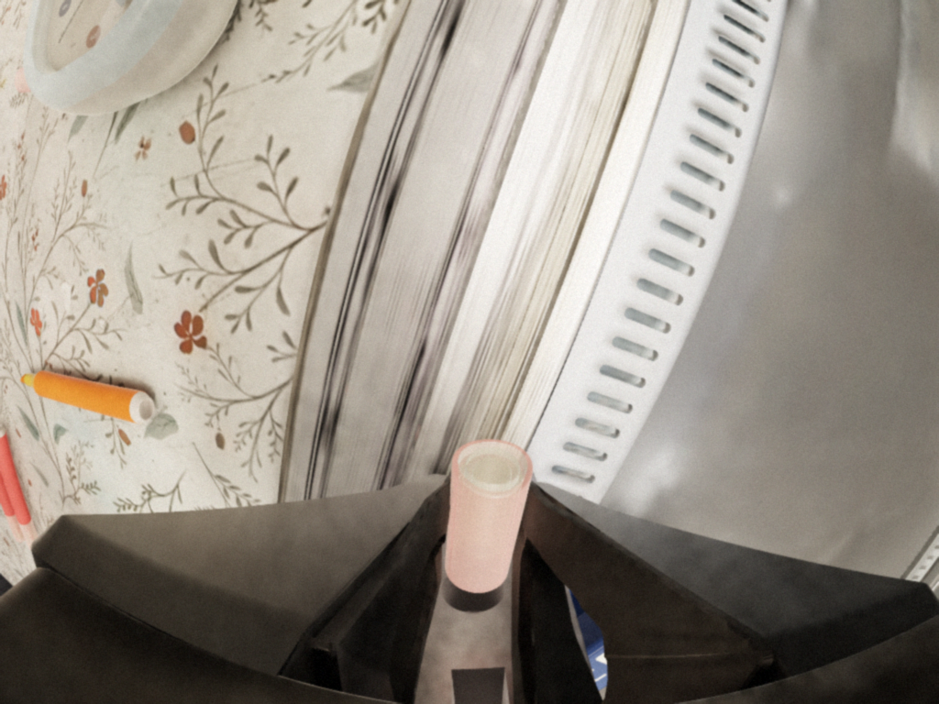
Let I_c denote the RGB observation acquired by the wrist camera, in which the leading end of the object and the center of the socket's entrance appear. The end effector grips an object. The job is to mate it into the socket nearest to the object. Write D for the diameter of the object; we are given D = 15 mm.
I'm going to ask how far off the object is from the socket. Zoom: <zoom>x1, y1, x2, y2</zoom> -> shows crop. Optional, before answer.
<zoom>260, 294, 670, 704</zoom>
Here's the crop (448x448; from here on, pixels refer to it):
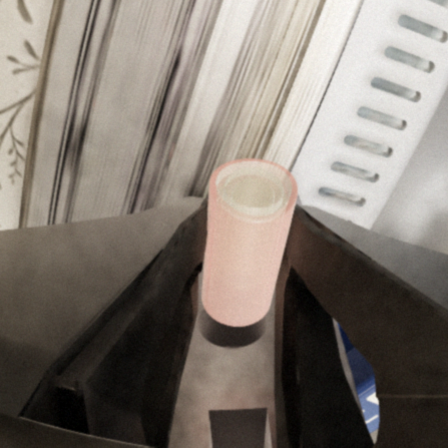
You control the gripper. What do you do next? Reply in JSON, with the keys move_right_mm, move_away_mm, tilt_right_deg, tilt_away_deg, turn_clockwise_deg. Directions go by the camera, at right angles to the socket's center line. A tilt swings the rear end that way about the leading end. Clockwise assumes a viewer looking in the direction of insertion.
{"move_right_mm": -1.0, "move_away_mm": 6.5, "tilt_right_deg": -5, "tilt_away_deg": 13, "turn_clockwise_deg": 0}
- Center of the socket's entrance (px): (232, 321)
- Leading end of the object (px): (236, 297)
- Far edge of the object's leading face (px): (236, 269)
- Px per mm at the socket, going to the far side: 2.9
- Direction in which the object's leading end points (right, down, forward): [-0.07, 0.86, 0.50]
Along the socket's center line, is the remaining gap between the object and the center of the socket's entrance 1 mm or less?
No
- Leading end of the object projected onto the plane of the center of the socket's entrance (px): (236, 341)
